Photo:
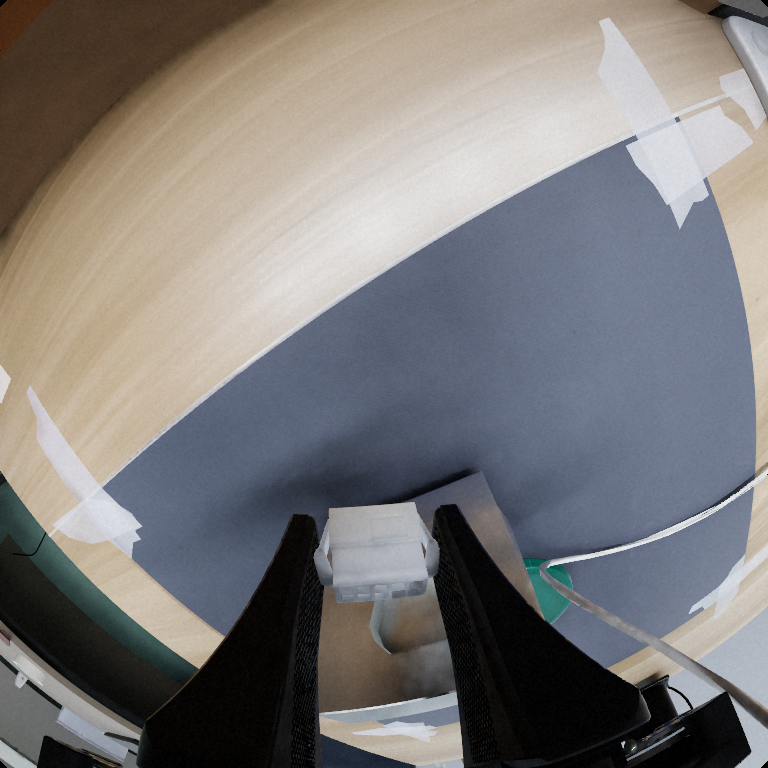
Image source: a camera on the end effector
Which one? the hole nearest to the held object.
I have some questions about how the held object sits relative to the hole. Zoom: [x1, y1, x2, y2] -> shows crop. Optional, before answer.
[290, 460, 500, 670]
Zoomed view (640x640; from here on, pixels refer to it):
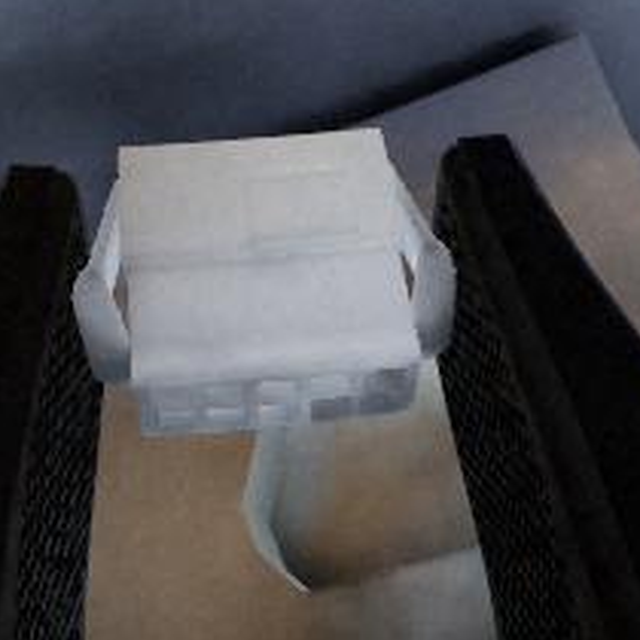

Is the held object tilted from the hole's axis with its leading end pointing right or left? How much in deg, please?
Left, 24°

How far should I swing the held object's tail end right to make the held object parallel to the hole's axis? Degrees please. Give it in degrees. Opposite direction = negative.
-24

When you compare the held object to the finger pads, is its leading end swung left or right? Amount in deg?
Left, 1°

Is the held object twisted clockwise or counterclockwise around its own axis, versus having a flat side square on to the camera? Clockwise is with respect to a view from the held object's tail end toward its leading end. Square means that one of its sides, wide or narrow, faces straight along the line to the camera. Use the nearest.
Counterclockwise

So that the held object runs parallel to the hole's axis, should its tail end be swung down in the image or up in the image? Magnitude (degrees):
0°

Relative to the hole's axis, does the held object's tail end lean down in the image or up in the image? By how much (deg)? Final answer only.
0°

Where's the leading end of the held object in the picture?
(264, 316)

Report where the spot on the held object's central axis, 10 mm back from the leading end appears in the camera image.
(263, 256)

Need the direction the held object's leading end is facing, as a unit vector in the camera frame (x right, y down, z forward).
[0.00, 0.85, 0.52]

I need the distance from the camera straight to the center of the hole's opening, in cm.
13.4 cm

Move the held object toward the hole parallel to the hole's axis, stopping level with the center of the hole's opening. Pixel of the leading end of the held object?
(394, 450)

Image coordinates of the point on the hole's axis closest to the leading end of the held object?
(265, 315)
